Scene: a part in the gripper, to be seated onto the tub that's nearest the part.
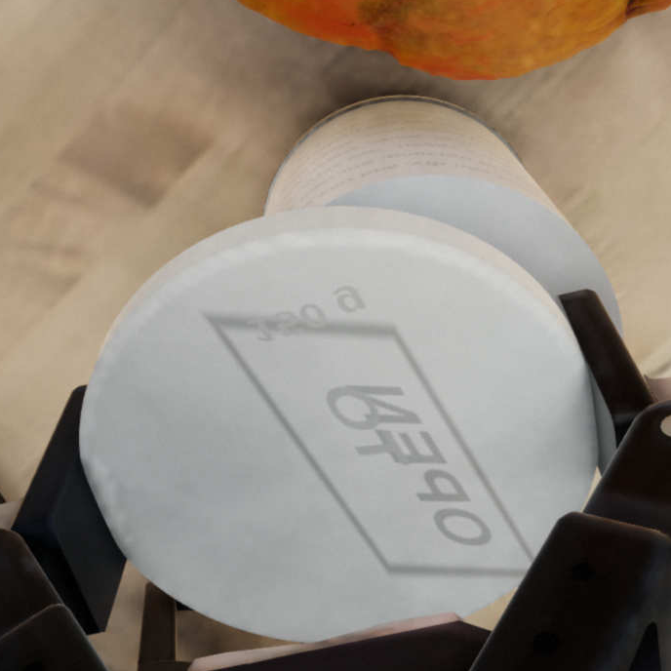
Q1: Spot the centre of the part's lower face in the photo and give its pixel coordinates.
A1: (343,430)

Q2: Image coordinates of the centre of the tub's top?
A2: (430,365)

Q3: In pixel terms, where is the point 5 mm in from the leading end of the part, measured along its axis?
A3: (343,449)

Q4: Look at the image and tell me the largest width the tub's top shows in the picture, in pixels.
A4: 393

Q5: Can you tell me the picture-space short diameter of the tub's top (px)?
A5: 354

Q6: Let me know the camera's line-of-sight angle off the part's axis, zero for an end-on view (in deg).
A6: 38

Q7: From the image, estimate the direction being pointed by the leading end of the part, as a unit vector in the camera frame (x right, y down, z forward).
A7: [-0.06, -0.44, 0.90]

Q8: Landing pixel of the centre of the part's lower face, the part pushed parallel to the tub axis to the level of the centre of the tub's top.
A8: (344,364)

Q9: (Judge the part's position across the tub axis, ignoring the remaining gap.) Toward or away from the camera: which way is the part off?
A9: Toward the camera

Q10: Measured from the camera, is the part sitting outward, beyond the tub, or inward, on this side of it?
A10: Inward

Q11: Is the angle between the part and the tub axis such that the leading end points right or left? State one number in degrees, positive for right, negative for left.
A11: +1

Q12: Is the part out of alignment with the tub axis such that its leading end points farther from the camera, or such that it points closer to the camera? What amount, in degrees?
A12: 9° closer

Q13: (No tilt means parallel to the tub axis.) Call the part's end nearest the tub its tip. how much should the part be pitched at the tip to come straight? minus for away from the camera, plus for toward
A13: -9°
